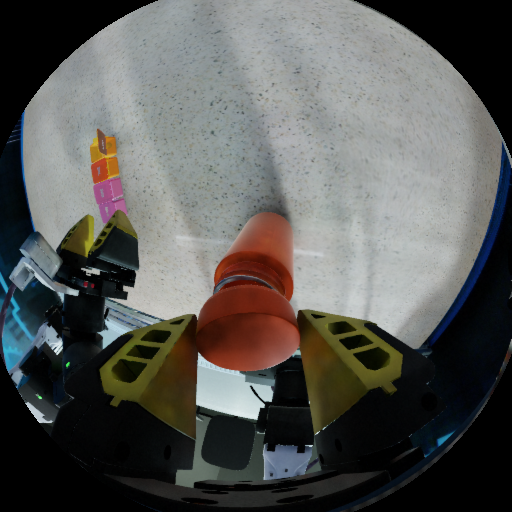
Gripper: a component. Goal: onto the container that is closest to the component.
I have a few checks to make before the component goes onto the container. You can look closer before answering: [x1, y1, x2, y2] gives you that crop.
[190, 210, 350, 370]
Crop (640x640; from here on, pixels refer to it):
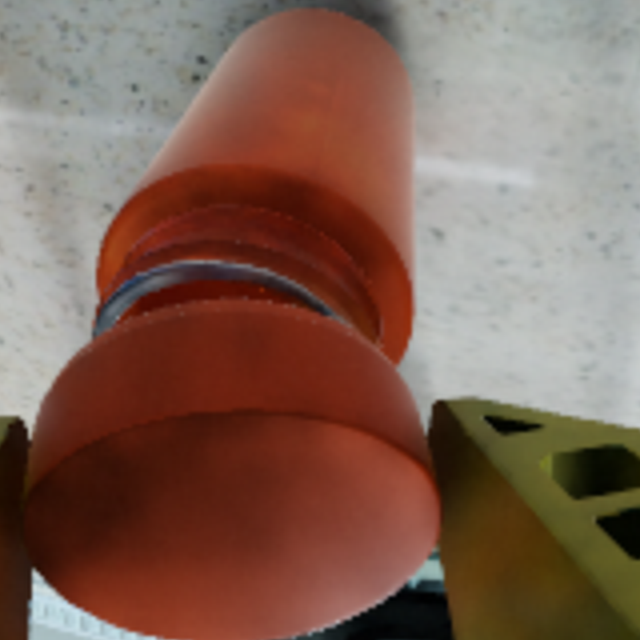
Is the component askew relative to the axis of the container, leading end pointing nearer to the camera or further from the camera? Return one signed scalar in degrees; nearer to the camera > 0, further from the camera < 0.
-4
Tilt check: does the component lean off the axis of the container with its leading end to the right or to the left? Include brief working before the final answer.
Leading end at [227, 443]
10 mm back along its center line: [230, 501]
If it were straight, that would be at [210, 500]
The difference has a component of 19.6 px to the right
At about 7.99 px/mm, that's 19.6 / 7.99 = 2.5 mm
Its back end leans asin(2.5 / 10) = 14° that way, so its leading end points to the left
So: left
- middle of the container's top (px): [226, 385]
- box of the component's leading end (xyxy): [41, 298, 409, 545]
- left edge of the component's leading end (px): [42, 417]
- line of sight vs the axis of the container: 46°
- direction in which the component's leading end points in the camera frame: [-0.08, -0.48, 0.88]
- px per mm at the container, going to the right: 7.1
